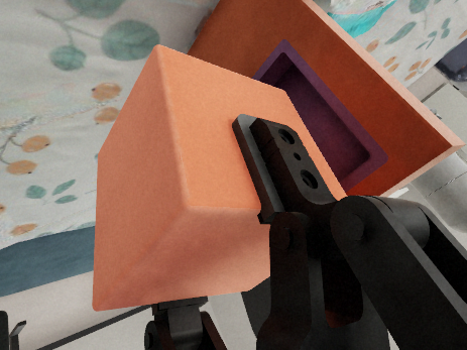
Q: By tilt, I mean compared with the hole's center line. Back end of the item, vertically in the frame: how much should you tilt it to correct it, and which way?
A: 11°, down
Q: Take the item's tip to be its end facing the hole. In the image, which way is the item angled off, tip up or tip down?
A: Tip down
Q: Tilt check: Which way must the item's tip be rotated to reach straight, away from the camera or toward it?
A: The tip must be rotated 7° away from the camera.
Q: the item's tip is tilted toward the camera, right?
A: yes
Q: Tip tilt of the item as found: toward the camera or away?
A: As found, the tip is tilted 7° toward the camera.
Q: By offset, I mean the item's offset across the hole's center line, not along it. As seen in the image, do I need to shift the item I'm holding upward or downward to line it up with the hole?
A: upward
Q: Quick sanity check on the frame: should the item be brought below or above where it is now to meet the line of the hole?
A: Above
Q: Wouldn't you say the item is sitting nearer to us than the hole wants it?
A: Yes
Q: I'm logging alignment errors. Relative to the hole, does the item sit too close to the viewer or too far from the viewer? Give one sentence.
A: It sits too close to the viewer.
